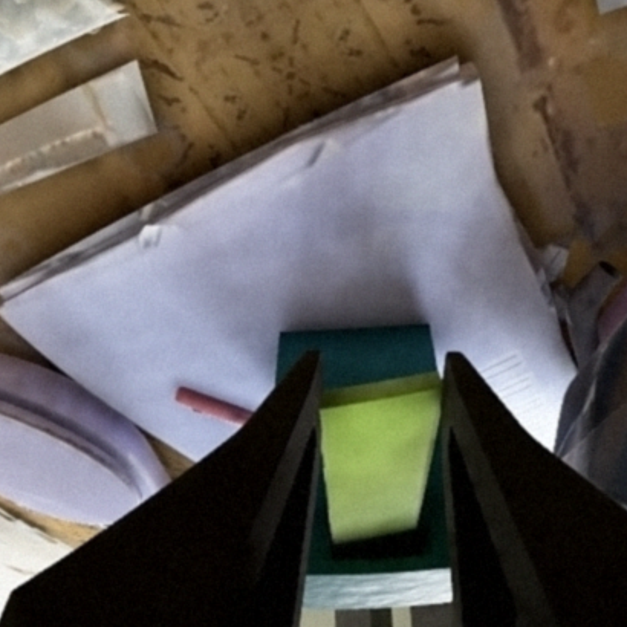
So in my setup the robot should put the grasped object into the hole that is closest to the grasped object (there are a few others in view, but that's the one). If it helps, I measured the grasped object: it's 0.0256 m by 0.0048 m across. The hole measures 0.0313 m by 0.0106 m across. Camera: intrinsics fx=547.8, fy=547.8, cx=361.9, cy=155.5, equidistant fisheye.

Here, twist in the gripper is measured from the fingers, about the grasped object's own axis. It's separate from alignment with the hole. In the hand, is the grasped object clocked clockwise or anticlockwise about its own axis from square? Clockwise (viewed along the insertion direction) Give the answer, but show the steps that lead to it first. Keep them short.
Across its leading end, its midline runs from [332, 537] to [414, 521]
Square in the fingers, that would run from [331, 528] to [415, 530]
So it's rolled about 14° anticlockwise
Answer: Anticlockwise
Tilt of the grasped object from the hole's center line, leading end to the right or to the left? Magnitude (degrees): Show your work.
Leading end at [373, 529]
50 mm back along its center line: [377, 453]
If it were straight, that would be at [374, 456]
The difference has a component of 2.7 px to the right
At about 4.31 px/mm, that's 2.7 / 4.31 = 0.6 mm
Its rear end leans asin(0.6 / 50) = 1° that way, so its leading end points to the left
Answer: 1 degree left
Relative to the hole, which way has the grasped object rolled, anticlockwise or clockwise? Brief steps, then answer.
Across its leading end, its midline runs from [332, 537] to [414, 521]
Matched to the hole, that would run from [331, 531] to [415, 527]
So it's rolled about 10° anticlockwise
Answer: Anticlockwise
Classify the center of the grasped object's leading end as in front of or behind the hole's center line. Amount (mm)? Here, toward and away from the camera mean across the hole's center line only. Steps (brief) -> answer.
Leading end at [373, 529], hole at [379, 543]
Gap along the axis ≈ 0.8 mm
Pushed straight in, it lands at [373, 530]
Its miss has a component of 12.6 px away from the viewer
Scale that way ≈ 2.88 px/mm
Offset = 12.6 / 2.88 = 4.4 mm
Answer: 4.4 mm behind
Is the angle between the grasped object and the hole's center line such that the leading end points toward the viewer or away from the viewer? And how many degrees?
1 degree toward
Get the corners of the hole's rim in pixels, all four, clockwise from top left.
[326, 529], [429, 524], [433, 554], [327, 560]
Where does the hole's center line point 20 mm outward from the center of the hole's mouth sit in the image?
[380, 520]
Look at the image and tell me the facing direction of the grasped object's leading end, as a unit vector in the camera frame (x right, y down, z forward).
[0.00, 0.87, 0.49]
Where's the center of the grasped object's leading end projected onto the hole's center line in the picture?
[379, 542]
